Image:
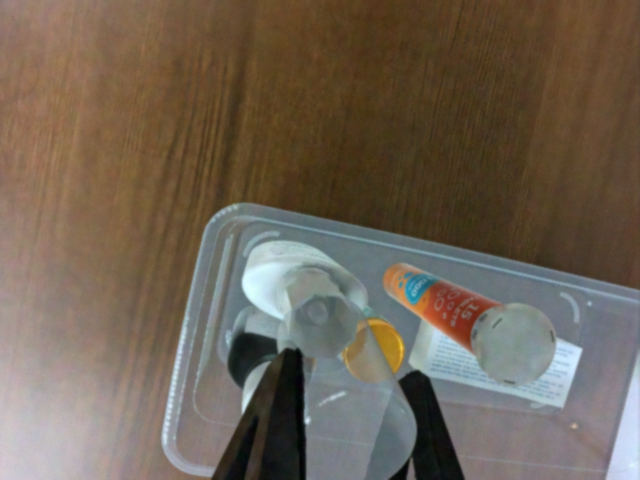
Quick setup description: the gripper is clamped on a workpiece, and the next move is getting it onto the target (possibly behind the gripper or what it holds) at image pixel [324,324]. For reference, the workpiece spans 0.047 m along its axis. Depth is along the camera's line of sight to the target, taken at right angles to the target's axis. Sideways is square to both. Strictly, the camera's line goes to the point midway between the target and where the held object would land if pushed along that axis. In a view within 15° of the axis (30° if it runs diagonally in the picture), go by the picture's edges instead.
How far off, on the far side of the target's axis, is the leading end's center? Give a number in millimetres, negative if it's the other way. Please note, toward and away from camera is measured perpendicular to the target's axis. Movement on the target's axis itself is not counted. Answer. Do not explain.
+1.4

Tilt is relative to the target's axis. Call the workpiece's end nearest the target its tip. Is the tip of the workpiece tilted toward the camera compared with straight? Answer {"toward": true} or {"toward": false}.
{"toward": true}

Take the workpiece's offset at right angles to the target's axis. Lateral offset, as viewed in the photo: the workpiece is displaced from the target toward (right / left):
Left

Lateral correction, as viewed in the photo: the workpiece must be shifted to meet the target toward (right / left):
Right
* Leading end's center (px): [323, 336]
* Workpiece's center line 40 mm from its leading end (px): [349, 424]
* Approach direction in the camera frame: [-0.15, -0.09, 0.98]
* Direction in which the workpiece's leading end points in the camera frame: [-0.15, -0.30, 0.94]
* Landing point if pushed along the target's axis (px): [320, 330]
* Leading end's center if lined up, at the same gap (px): [326, 330]
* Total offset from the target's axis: 2.4 mm
